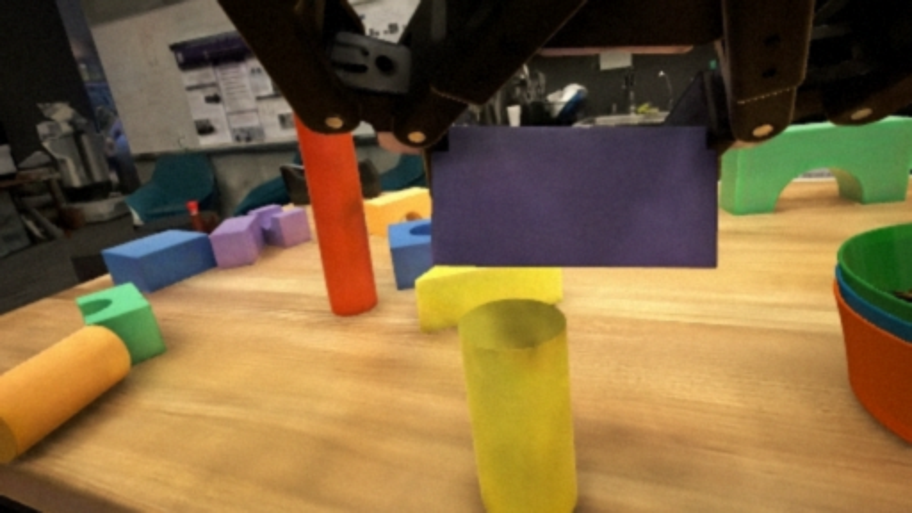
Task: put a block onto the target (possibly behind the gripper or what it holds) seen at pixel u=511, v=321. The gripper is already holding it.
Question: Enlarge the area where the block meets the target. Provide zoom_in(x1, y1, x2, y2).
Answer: zoom_in(350, 0, 740, 390)
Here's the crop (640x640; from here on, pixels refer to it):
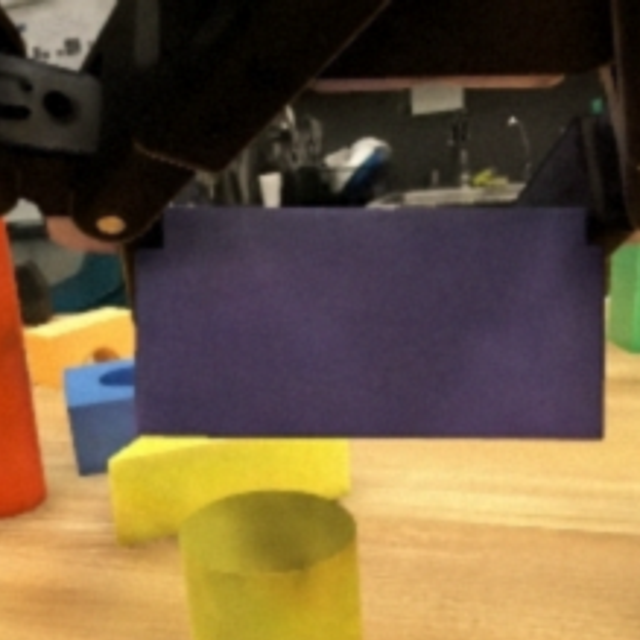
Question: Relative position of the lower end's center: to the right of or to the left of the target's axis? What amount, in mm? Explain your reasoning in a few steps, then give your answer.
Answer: Lower end at (329, 437), target at (266, 526)
Gap along the axis ≈ 18.8 mm
Pushed straight on, it lands at (334, 518)
Its miss has a component of 68.6 px to the right
Scale that way ≈ 4.71 px/mm
Offset = 68.6 / 4.71 = 14.6 mm
Answer: Right, 14.6 mm
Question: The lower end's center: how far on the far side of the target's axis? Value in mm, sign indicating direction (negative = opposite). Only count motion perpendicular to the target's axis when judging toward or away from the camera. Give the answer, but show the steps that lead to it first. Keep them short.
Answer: Lower end at (329, 437), target at (266, 526)
Gap along the axis ≈ 18.8 mm
Pushed straight on, it lands at (334, 518)
Its miss has a component of 4.6 px further from the camera
Scale that way ≈ 2.19 px/mm
Offset = 4.6 / 2.19 = 2.1 mm
Answer: 2.1
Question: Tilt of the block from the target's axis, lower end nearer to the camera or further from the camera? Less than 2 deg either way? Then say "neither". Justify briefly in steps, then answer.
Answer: If it were straight, the block would be seen about 68° from end-on
It's seen about 89° from end-on
Its rear end leans 89 - 68 = 21° further from the camera, so its lower end points nearer to the camera
Answer: Nearer
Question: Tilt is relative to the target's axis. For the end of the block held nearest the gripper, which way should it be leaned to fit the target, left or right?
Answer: left
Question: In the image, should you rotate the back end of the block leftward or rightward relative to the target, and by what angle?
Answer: Leftward, 5°
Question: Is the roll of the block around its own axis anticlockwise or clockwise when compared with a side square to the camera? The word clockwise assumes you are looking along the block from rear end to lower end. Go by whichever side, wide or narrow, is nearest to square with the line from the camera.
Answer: Anticlockwise
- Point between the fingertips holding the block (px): (327, 299)
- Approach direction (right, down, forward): [0.12, 0.93, 0.33]
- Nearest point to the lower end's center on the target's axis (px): (258, 446)
